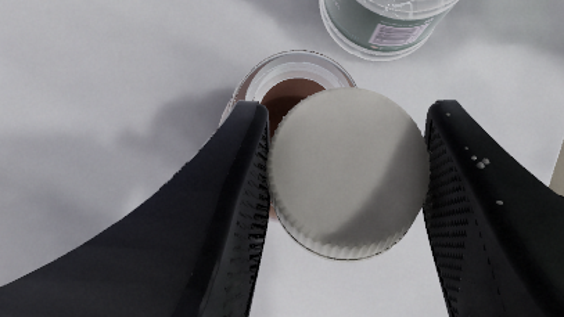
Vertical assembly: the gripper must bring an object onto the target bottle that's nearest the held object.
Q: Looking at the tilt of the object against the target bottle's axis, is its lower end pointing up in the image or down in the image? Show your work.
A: Lower end at (345, 182)
10 mm back along its center line: (347, 169)
If it were straight, that would be at (351, 181)
The difference has a component of 11.8 px up in the image
At about 5.3 px/mm, that's 11.8 / 5.3 = 2.2 mm
Its tail end leans asin(2.2 / 10) = 13° that way, so its lower end points down in the image
Final answer: down

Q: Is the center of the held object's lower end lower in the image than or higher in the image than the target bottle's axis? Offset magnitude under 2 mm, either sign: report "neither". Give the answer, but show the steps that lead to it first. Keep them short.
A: Lower end at (345, 182), target bottle at (299, 106)
Gap along the axis ≈ 7.5 mm
Pushed straight on, it lands at (342, 183)
Its miss has a component of 76.1 px down in the image
Scale that way ≈ 4.51 px/mm
Offset = 76.1 / 4.51 = 16.9 mm
Final answer: lower

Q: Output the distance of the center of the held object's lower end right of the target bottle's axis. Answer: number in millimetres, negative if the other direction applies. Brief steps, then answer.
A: Lower end at (345, 182), target bottle at (299, 106)
Gap along the axis ≈ 7.5 mm
Pushed straight on, it lands at (342, 183)
Its miss has a component of 43.4 px right
Scale that way ≈ 4.43 px/mm
Offset = 43.4 / 4.43 = 9.8 mm
Final answer: +9.8
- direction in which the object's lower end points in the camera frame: [-0.01, 0.50, 0.87]
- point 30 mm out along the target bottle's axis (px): (303, 82)
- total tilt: 13 deg
